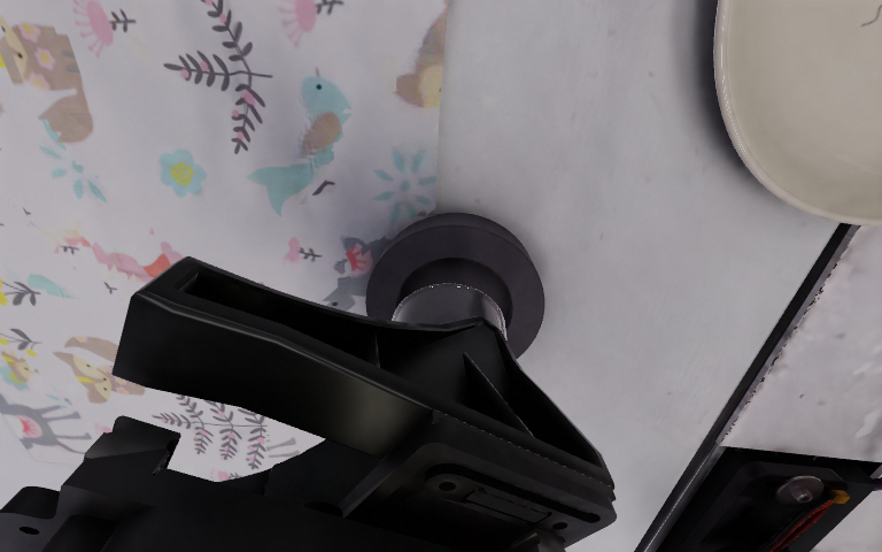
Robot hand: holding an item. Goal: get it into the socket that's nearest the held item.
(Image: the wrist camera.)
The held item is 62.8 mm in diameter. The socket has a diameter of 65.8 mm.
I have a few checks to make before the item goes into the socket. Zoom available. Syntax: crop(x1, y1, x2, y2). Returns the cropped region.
crop(370, 210, 590, 430)
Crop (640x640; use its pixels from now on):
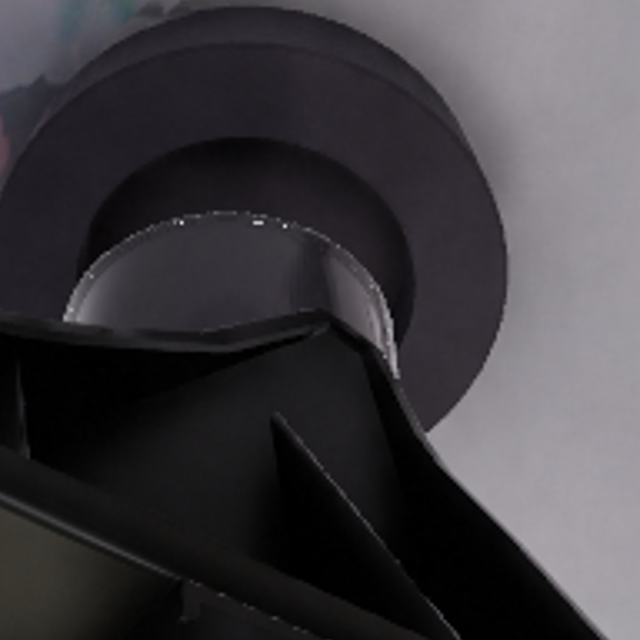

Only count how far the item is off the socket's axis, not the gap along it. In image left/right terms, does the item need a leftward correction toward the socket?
No

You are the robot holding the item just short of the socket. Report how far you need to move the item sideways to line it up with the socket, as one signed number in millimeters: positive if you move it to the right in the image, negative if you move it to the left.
+2.8 mm

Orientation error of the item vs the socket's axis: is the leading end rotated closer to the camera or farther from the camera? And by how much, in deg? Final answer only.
closer, 7°

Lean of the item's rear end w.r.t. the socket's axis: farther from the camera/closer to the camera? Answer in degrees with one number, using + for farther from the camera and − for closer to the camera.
7

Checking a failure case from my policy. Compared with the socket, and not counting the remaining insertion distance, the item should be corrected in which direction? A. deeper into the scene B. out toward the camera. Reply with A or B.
B

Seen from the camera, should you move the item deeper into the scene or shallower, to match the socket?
Shallower

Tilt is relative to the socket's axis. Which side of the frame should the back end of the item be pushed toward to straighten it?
Left

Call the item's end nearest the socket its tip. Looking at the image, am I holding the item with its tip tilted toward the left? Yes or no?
Yes

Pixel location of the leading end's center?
(226, 346)

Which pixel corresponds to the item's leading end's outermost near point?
(234, 210)

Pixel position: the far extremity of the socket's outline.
(236, 429)

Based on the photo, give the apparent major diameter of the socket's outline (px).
339 px

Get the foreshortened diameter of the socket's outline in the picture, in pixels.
290 px

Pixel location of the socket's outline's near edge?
(252, 137)

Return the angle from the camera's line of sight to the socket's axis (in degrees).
32°

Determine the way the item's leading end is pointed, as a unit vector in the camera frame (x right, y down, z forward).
[0.02, -0.54, 0.84]

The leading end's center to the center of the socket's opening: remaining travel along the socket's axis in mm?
7.1 mm

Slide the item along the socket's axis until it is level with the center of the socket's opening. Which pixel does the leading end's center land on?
(228, 326)
